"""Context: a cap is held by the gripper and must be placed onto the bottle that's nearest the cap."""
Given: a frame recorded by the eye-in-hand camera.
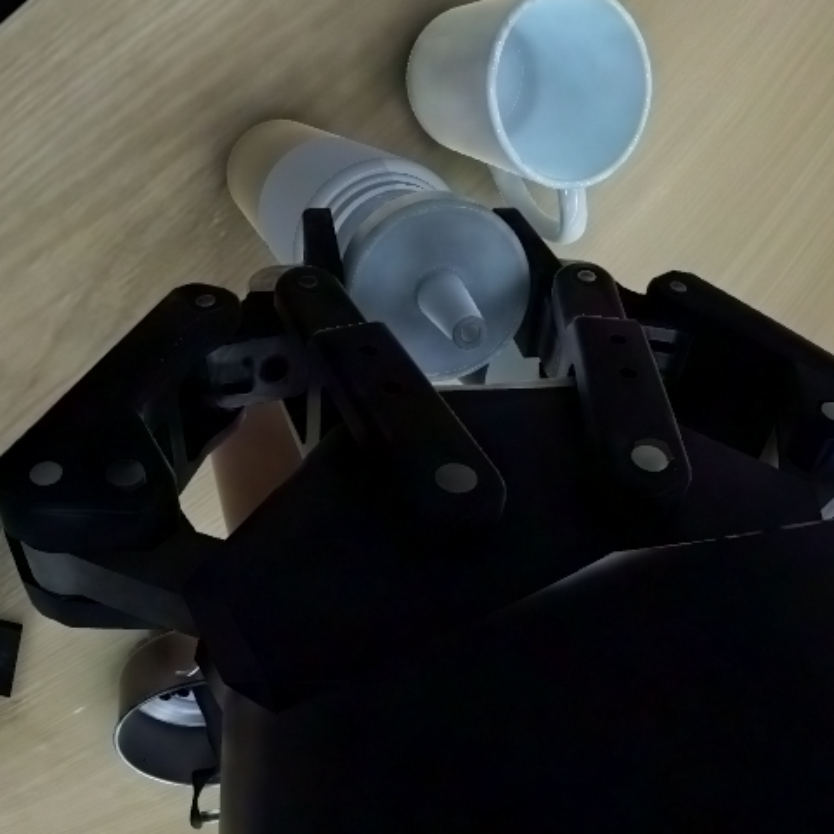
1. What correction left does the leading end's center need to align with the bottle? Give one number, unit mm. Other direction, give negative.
-1.9
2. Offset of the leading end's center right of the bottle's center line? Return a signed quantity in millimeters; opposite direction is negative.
-1.9
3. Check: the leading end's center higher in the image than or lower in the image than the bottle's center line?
higher
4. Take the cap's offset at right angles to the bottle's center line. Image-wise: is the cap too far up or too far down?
Too far up
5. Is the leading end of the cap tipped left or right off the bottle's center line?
right
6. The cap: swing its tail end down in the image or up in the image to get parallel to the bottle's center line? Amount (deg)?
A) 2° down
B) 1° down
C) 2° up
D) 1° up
A
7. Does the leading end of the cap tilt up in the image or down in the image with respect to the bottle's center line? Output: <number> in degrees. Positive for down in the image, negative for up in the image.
2
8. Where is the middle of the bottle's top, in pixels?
(403, 263)
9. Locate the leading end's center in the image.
(429, 280)
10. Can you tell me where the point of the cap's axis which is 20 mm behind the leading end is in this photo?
(452, 308)
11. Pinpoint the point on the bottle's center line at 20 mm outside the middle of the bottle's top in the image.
(437, 288)
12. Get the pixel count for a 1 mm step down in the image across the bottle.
3.9
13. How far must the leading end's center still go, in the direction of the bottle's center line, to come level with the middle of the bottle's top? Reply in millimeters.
19.9 mm
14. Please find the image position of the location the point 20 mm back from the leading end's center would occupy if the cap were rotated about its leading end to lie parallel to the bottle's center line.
(471, 311)
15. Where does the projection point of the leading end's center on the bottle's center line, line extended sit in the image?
(437, 288)
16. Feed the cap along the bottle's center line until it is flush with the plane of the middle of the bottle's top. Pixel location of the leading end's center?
(396, 256)
